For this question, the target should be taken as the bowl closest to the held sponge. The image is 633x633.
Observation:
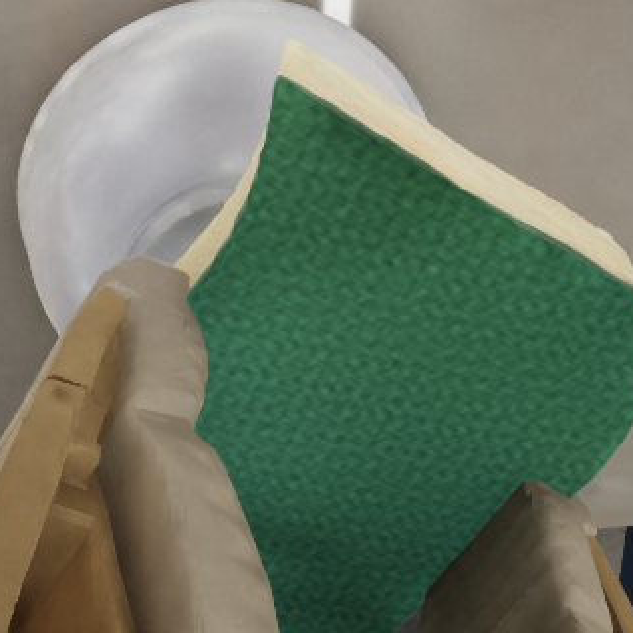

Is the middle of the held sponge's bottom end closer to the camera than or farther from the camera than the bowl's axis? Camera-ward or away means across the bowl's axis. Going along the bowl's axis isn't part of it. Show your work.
Leading end at (312, 366), bowl at (244, 307)
Gap along the axis ≈ 31.3 mm
Pushed straight on, it lands at (296, 293)
Its miss has a component of 4.9 px closer to the camera
Scale that way ≈ 3.96 px/mm
Offset = 4.9 / 3.96 = 1.2 mm
So: closer
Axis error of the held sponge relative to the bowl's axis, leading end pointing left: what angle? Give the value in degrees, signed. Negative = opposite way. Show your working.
Leading end at (312, 366)
20 mm back along its center line: (308, 439)
If it were straight, that would be at (325, 429)
The difference has a component of 18.0 px left
At about 5.91 px/mm, that's 18.0 / 5.91 = 3.0 mm
Its tail end leans asin(3.0 / 20) = 9° that way, so its leading end points right
So: -9
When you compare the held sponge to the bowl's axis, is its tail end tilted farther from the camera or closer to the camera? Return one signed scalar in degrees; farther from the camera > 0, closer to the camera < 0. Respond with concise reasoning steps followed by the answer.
Leading end at (312, 366)
20 mm back along its center line: (308, 439)
If it were straight, that would be at (325, 429)
The difference has a component of 7.0 px farther from the camera
At about 5.08 px/mm, that's 7.0 / 5.08 = 1.4 mm
Its tail end leans asin(1.4 / 20) = 4° that way, so its leading end points closer to the camera
So: 4
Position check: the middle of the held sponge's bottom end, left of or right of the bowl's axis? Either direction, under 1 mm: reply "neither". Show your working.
Leading end at (312, 366), bowl at (244, 307)
Gap along the axis ≈ 31.3 mm
Pushed straight on, it lands at (296, 293)
Its miss has a component of 53.5 px right
Scale that way ≈ 4.38 px/mm
Offset = 53.5 / 4.38 = 12.2 mm
So: right
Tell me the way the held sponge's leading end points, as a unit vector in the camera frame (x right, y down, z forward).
[0.00, -0.33, 0.94]
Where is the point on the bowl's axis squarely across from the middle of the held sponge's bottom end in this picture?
(250, 383)
